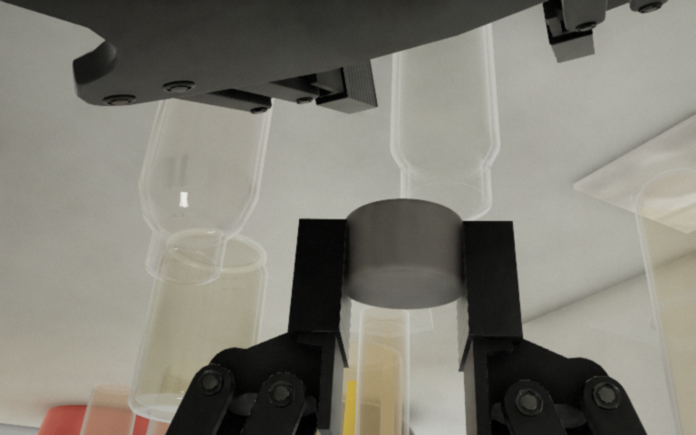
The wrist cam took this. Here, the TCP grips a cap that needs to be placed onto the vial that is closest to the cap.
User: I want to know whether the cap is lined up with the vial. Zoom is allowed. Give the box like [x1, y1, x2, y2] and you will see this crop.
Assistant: [250, 70, 550, 370]
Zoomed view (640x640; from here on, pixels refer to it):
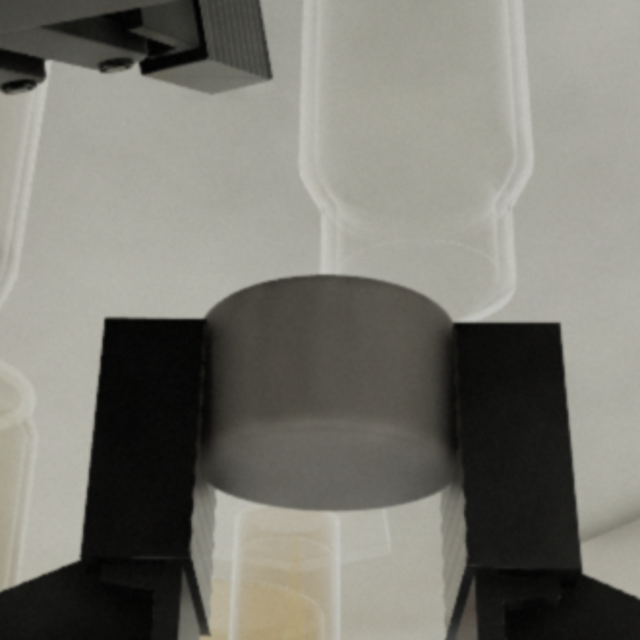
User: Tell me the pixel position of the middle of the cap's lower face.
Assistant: (326, 329)
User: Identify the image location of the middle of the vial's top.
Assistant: (418, 301)
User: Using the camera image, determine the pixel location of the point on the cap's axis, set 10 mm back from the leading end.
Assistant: (325, 447)
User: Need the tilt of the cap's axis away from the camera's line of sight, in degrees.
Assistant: 65°
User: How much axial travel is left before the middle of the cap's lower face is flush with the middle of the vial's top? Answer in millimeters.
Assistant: 5 mm
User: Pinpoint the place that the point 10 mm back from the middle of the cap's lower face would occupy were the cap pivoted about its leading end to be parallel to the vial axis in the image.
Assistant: (325, 445)
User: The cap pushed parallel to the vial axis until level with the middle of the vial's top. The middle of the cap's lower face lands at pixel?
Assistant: (327, 278)
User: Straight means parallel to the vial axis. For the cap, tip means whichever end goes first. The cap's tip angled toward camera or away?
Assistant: toward
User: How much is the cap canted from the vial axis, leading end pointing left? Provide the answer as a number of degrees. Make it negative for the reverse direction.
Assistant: 0
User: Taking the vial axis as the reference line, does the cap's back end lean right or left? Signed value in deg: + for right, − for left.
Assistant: 0
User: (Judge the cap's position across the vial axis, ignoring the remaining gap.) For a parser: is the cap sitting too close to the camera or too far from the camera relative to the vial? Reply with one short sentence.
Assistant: It is too close to the camera.
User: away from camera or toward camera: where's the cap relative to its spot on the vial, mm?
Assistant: toward camera, 4 mm
